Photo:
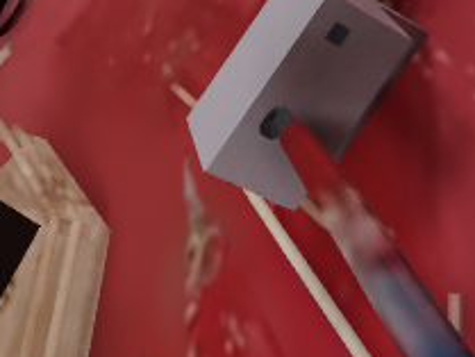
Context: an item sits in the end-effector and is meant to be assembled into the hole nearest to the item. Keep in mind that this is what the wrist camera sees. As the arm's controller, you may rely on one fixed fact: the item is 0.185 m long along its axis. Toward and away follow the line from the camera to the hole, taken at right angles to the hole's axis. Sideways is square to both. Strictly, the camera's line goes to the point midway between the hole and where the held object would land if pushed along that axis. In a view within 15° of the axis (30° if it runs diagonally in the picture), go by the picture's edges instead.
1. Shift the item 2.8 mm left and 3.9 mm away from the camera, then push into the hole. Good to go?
No. That move goes the wrong way. Swing the item's tail end 4° left and 5° toward the camera, pivoting on its leading end. Move the item 2.8 mm left and 3.9 mm toward the camera. Then slide it straight in.
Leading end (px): [293, 134]
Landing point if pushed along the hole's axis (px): [289, 127]
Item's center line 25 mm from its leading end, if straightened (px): [319, 184]
